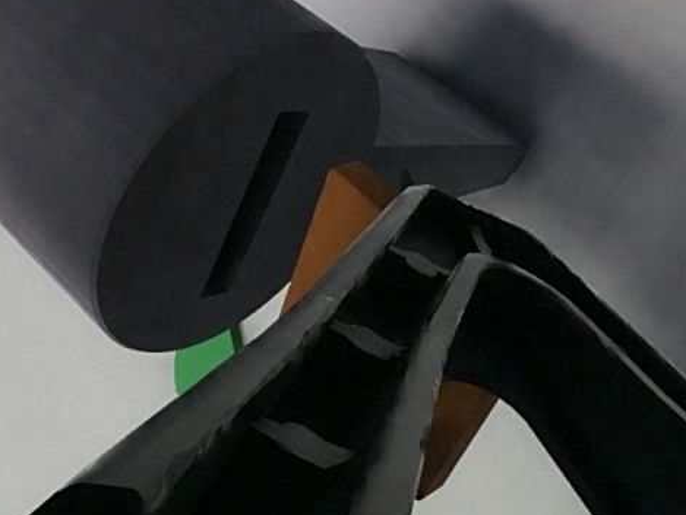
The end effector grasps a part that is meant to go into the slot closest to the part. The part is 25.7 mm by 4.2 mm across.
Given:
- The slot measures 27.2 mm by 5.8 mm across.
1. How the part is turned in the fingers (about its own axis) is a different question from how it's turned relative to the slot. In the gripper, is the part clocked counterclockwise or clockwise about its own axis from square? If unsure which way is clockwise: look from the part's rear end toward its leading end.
counterclockwise

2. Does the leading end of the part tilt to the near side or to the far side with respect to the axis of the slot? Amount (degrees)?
4 degrees to the far side

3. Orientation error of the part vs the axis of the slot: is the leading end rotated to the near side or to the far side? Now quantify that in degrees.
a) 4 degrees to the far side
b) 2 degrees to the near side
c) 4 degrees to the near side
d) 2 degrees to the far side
a

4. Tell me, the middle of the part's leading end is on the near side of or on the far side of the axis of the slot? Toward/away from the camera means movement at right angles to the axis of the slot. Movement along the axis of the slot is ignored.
near side

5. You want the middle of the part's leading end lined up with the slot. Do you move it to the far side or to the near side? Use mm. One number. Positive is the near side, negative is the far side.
-7

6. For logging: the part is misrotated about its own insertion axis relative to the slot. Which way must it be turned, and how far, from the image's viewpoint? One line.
clockwise 12 degrees

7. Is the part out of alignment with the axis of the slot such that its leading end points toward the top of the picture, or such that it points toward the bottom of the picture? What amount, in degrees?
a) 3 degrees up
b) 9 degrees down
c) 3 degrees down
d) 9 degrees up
a

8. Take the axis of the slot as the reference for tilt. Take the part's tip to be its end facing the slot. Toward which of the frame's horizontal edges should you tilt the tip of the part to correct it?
Toward the bottom edge

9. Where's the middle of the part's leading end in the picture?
[309, 257]

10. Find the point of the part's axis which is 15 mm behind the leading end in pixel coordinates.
[402, 348]

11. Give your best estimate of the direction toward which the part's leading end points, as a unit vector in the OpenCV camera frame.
[-0.64, -0.64, 0.43]

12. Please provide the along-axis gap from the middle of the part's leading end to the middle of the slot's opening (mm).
13

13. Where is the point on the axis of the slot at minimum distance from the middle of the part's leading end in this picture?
[327, 273]

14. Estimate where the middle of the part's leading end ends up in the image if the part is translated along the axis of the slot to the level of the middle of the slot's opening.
[230, 190]

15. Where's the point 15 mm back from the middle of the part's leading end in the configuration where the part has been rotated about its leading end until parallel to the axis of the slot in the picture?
[410, 344]
